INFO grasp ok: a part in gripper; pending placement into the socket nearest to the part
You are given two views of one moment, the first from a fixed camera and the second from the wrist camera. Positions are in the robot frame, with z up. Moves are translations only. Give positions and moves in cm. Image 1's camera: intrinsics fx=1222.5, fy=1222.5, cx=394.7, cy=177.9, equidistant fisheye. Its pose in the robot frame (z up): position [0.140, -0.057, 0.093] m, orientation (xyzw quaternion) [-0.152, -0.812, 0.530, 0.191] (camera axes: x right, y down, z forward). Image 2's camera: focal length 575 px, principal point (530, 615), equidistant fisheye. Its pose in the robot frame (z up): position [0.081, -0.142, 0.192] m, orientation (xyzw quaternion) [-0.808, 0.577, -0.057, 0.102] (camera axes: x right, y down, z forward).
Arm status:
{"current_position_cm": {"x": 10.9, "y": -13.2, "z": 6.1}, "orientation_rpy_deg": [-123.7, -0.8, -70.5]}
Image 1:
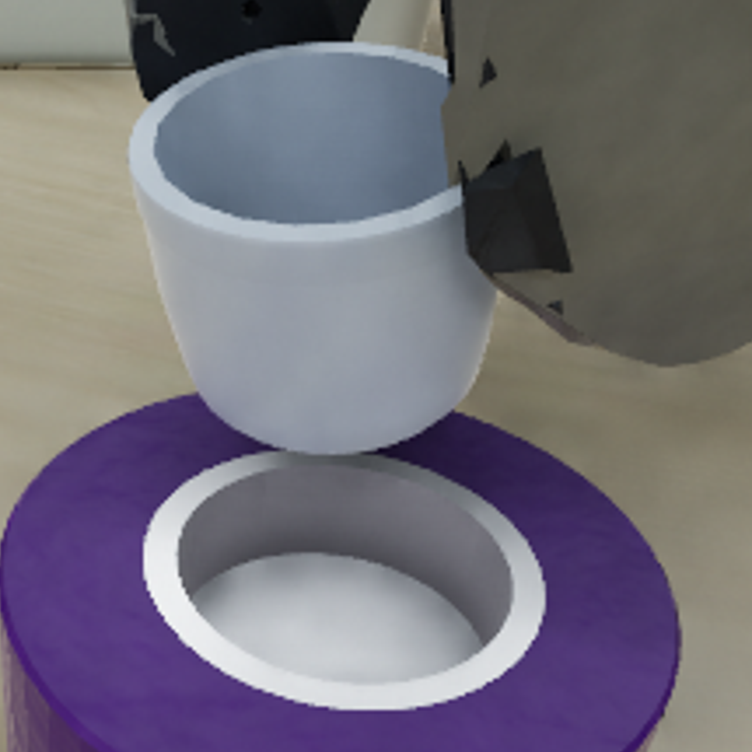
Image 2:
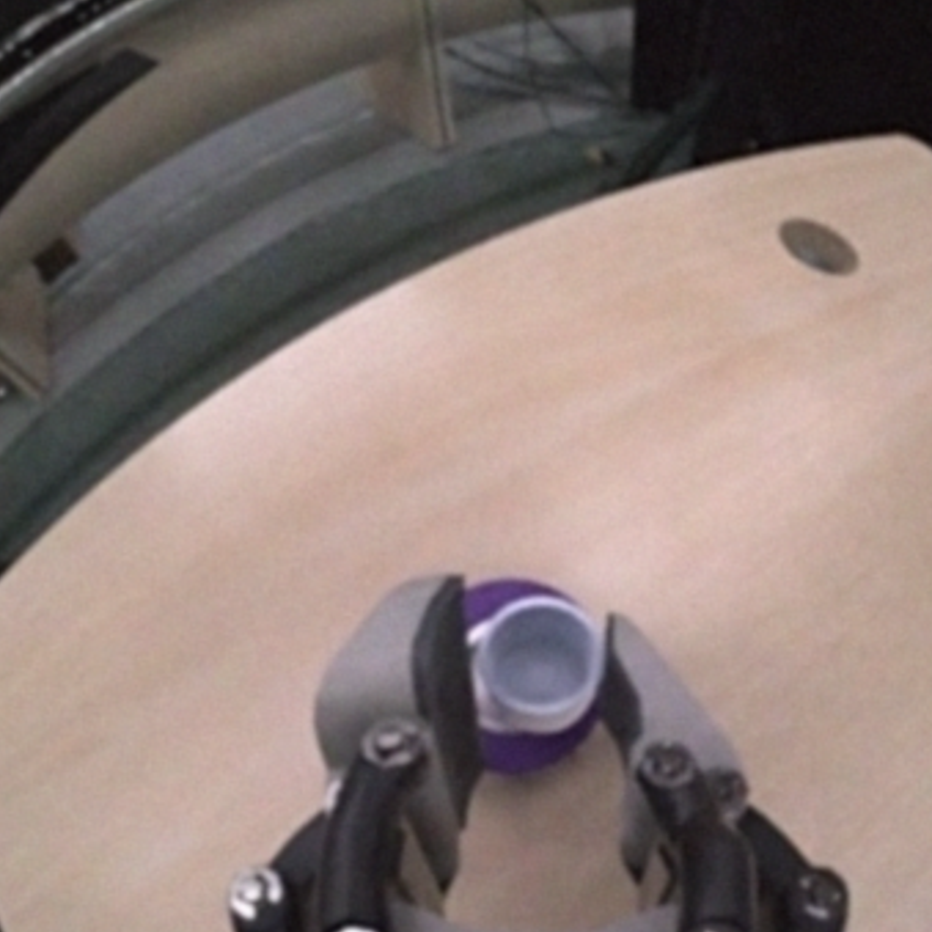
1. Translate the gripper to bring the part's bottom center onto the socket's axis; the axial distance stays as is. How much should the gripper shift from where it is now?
{"x": 0.2, "y": 1.1, "z": 0.0}
